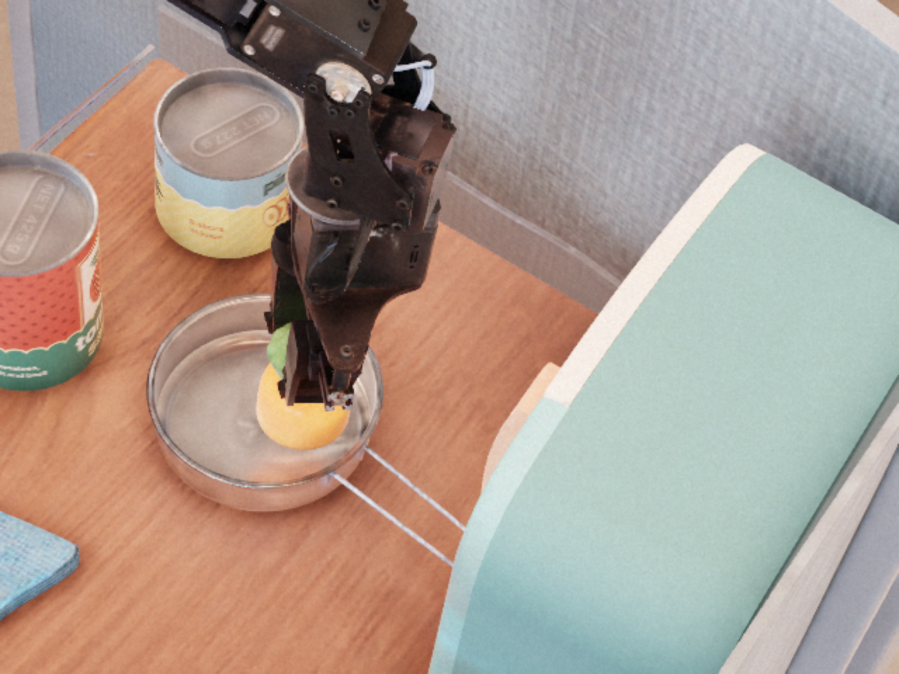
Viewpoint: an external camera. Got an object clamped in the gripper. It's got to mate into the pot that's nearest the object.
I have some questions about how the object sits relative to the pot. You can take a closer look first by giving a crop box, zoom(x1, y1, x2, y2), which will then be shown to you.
zoom(50, 140, 580, 670)
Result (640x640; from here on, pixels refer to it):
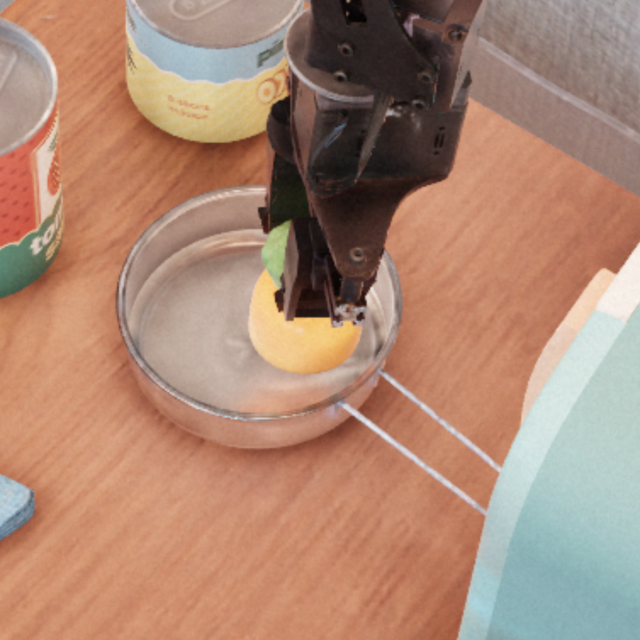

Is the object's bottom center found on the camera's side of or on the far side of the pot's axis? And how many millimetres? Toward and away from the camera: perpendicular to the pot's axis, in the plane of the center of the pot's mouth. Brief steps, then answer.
Bottom at (304,329), pot at (260,297)
Gap along the axis ≈ 5.8 mm
Pushed straight in, it lands at (303,339)
Its miss has a component of 38.5 px towards the camera
Scale that way ≈ 2.41 px/mm
Offset = 38.5 / 2.41 = 16.0 mm
Final answer: camera's side, 16.0 mm

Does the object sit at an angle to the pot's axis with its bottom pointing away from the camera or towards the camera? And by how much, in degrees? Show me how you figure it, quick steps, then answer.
Bottom at (304,329)
10 mm back along its center line: (307,312)
If it were straight, that would be at (306,312)
The difference has a component of 0.5 px away from the camera
At about 2.45 px/mm, that's 0.5 / 2.45 = 0.2 mm
Its upper end leans asin(0.2 / 10) = 1° that way, so its bottom points towards the camera
Final answer: towards, 1°
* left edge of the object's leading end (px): (247,324)
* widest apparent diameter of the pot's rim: 270 px
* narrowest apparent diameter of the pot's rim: 221 px
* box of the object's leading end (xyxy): [248, 284, 360, 376]
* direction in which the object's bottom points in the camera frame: [-0.14, 0.61, 0.78]
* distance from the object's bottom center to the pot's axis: 22.5 mm
